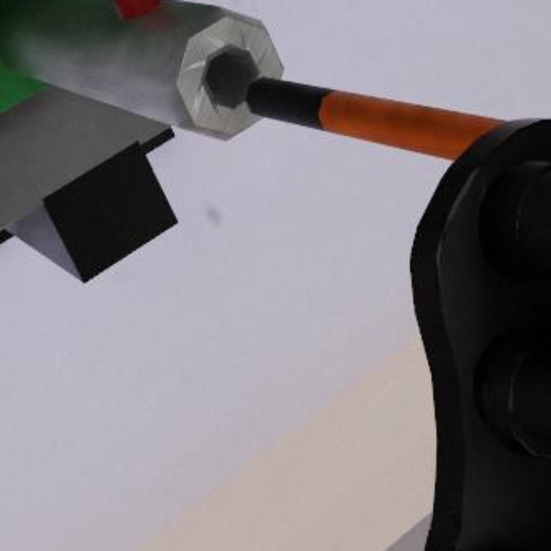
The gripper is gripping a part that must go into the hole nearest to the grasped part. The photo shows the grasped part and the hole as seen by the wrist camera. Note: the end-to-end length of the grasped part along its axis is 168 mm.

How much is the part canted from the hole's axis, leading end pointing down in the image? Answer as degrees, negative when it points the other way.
1.5
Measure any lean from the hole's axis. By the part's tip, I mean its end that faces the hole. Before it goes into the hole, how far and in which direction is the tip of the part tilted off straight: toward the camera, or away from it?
1.5° toward the camera
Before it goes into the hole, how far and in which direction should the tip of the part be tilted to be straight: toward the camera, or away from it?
1.5° away from the camera
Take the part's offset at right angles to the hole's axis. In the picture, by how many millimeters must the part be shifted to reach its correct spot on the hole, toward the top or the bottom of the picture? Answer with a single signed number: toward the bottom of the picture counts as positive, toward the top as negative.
-2.3 mm
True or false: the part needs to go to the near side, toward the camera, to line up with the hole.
True
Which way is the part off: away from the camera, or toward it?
away
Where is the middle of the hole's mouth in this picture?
(231, 76)
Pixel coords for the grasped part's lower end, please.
(255, 95)
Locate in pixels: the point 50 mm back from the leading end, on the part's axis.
(416, 128)
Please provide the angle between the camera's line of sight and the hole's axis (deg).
27.4°
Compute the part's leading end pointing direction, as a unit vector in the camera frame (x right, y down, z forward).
[-0.50, -0.05, 0.87]
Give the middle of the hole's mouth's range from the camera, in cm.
25.6 cm
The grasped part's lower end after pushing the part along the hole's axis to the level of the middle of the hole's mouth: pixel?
(241, 91)
